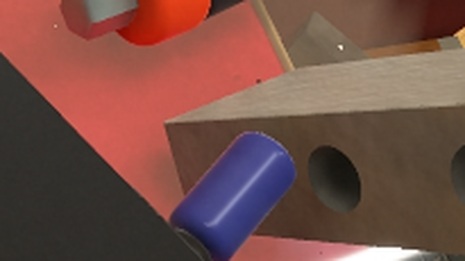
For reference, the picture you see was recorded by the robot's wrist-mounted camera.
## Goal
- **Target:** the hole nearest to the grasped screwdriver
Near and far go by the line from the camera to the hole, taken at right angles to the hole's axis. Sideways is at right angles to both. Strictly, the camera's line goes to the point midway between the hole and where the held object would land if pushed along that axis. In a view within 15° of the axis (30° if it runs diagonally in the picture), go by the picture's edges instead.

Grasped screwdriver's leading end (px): (269, 154)
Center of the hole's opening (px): (333, 179)
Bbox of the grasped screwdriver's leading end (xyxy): [240, 127, 299, 180]
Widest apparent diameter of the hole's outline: 72 px
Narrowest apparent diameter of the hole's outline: 47 px
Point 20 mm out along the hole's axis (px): (263, 216)
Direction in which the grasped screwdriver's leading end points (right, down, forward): [0.57, -0.63, 0.52]
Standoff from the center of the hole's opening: 16.4 mm
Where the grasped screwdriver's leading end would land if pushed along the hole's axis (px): (328, 126)
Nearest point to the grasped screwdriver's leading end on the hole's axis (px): (276, 209)
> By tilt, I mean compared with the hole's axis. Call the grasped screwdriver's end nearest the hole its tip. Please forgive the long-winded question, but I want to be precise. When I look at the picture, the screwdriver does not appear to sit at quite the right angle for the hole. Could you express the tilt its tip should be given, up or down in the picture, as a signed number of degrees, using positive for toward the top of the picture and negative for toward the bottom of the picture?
-21.0°
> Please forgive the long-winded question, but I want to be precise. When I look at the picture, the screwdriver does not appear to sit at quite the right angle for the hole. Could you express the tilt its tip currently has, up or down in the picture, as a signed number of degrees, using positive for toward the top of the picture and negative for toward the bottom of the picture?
+21.0°
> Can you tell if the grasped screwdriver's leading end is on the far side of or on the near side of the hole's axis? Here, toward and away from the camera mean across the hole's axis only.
Near side
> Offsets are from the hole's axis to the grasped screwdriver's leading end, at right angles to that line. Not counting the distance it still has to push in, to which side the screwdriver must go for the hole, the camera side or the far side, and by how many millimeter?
To the far side, 5.6 mm.
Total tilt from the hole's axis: 22.1°
